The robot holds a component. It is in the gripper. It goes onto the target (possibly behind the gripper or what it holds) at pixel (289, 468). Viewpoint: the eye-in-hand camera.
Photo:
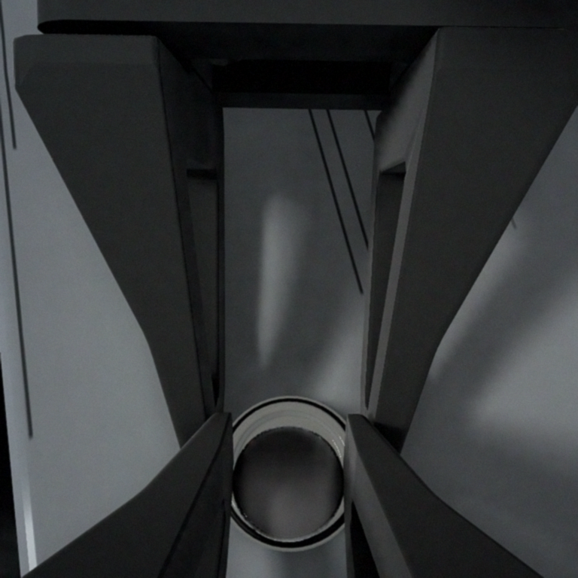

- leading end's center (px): [288, 483]
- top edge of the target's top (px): [289, 400]
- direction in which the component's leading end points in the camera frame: [-0.01, 0.41, 0.91]
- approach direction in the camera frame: [0.01, 0.33, 0.94]

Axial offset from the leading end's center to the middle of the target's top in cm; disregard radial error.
Unclear when looking along the axis: roughly 0.00 to 1.20 cm. A look from the side would help.
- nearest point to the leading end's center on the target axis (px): [289, 467]
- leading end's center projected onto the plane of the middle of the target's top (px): [288, 483]

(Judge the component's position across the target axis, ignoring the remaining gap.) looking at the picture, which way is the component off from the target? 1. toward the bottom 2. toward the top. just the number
1

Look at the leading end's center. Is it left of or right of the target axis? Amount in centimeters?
left, 0.02 cm

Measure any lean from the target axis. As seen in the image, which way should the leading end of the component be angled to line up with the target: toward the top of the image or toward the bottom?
top

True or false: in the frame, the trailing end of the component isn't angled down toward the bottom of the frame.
True
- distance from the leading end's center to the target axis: 0.28 cm
